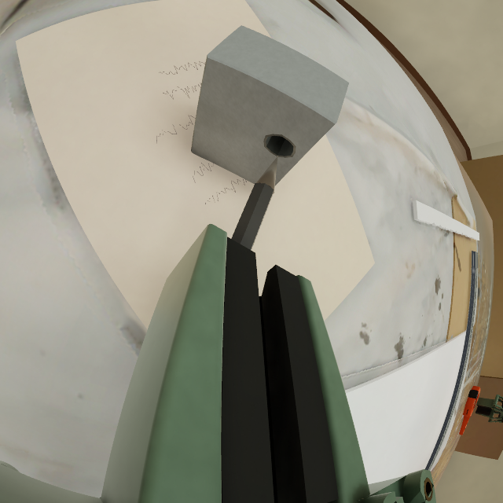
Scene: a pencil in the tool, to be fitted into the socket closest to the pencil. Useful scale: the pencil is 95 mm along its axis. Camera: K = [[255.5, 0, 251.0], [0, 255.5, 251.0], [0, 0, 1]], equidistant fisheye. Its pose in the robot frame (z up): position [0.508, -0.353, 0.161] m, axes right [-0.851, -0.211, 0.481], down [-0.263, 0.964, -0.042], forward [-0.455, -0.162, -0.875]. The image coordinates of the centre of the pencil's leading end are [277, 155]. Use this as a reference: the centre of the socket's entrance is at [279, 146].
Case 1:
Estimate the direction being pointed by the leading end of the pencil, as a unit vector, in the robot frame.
[-0.20, -0.98, -0.07]

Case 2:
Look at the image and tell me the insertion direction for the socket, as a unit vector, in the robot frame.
[-0.21, -0.98, 0.00]

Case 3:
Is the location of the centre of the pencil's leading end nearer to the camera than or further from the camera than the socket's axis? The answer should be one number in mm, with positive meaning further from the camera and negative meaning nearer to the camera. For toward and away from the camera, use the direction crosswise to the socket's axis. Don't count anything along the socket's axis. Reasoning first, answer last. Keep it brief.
Leading end at [277, 155], socket at [279, 146]
Gap along the axis ≈ 3.0 mm
Pushed straight in, it lands at [280, 149]
Its miss has a component of 2.8 px further from the camera
Scale that way ≈ 1.74 px/mm
Offset = 2.8 / 1.74 = 1.6 mm
So: 1.6

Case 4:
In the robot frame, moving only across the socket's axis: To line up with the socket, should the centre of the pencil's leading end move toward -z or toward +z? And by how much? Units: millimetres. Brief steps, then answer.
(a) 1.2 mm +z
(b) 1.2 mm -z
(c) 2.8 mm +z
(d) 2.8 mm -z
Move to the right ≈ -0.9 mm, along [-0.91, 0.19, 0.36]
Move further from the camera ≈ -1.6 mm, along [-0.35, 0.07, -0.93]
z: -0.9 × 0.36 + -1.6 × -0.93 = 1.2 mm
So: a

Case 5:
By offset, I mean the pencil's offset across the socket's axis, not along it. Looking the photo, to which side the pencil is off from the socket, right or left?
Right

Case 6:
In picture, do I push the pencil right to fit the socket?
No

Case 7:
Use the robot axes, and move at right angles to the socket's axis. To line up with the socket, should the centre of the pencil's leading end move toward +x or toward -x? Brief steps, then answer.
Move to the right ≈ -0.9 mm, along [-0.91, 0.19, 0.36]
Move further from the camera ≈ -1.6 mm, along [-0.35, 0.07, -0.93]
x: -0.9 × -0.91 + -1.6 × -0.35 = 1.4 mm
So: +x

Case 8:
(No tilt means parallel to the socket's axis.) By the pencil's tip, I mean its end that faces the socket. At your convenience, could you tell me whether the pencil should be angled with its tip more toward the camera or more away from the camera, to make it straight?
Toward

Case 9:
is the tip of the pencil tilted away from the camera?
yes

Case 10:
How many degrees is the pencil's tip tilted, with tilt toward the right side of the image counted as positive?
-2°

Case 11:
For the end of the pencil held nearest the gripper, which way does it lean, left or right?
right

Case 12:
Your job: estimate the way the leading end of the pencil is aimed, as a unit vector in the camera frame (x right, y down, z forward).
[0.34, -0.89, 0.31]

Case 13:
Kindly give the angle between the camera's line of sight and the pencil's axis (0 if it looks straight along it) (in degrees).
50°

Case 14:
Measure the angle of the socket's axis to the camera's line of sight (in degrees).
51°

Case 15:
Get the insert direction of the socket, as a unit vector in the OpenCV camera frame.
[0.38, -0.89, 0.25]

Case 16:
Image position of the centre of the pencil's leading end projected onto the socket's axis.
[276, 152]
